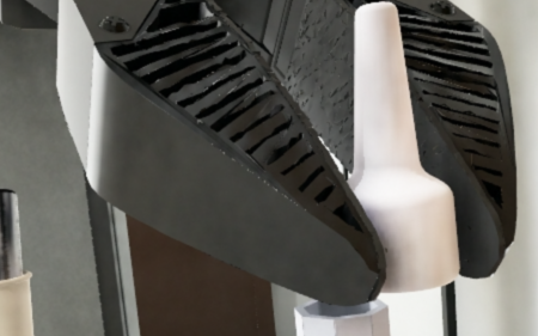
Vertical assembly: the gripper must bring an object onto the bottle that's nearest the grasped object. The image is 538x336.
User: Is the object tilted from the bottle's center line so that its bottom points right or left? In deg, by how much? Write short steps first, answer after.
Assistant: Bottom at (394, 280)
30 mm back along its center line: (381, 87)
If it were straight, that would be at (379, 87)
The difference has a component of 1.0 px right
At about 6.83 px/mm, that's 1.0 / 6.83 = 0.1 mm
Its top leans asin(0.1 / 30) = 0° that way
Answer: 0 degrees

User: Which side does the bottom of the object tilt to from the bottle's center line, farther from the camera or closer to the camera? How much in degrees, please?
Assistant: 0 degrees

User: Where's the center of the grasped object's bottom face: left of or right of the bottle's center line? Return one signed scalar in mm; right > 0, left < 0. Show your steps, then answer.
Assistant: Bottom at (394, 280), bottle at (340, 306)
Gap along the axis ≈ 3.8 mm
Pushed straight on, it lands at (396, 303)
Its miss has a component of 56.2 px right
Scale that way ≈ 6.45 px/mm
Offset = 56.2 / 6.45 = 8.7 mm
Answer: 8.7

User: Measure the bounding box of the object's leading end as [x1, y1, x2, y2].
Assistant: [331, 266, 459, 295]

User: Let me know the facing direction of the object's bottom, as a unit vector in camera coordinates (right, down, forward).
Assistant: [0.11, 0.98, 0.14]
